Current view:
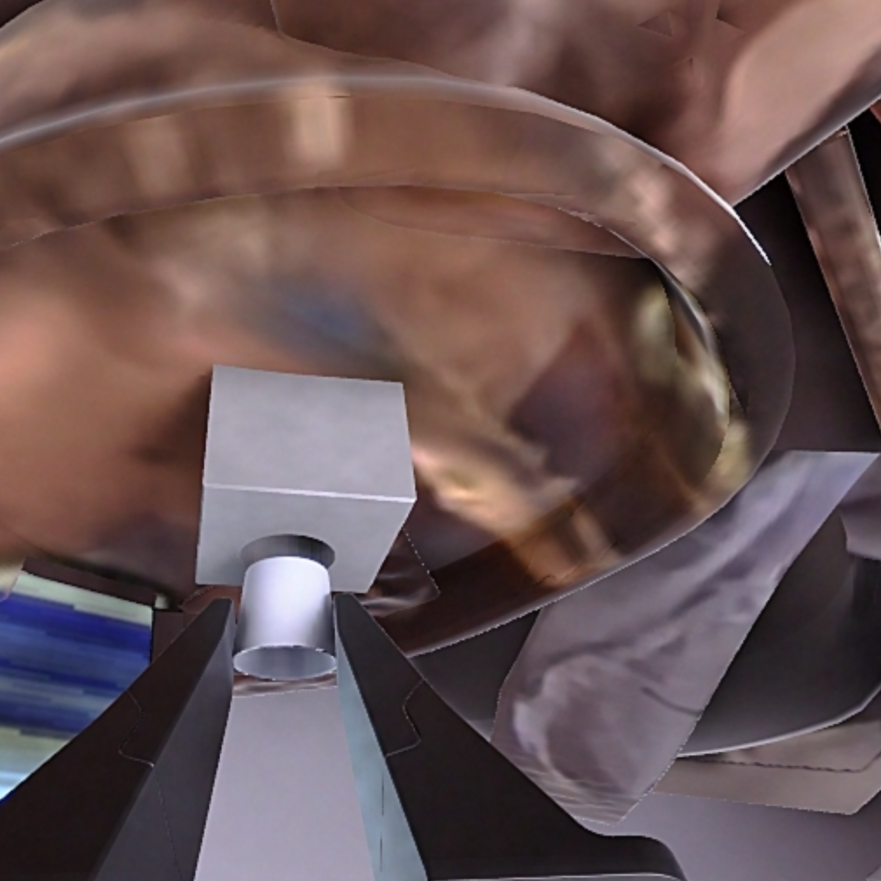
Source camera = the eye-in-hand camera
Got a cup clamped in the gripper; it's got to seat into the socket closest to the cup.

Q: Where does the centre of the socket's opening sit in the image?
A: (287, 557)
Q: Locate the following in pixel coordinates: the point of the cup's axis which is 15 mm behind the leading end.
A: (285, 641)
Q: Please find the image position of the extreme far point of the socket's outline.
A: (287, 578)
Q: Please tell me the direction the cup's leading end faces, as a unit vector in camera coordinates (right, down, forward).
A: [0.00, -0.81, 0.59]
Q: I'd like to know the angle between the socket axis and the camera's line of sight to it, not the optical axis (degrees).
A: 63 degrees
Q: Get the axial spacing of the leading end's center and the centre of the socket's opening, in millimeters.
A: 6 mm
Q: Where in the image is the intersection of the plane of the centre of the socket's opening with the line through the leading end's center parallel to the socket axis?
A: (287, 549)
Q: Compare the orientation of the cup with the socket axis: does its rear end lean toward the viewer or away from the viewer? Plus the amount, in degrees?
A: away, 1 degree
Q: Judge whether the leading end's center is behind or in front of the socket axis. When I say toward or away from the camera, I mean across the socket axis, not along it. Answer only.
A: in front
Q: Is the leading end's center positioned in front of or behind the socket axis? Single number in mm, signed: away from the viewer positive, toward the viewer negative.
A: -4
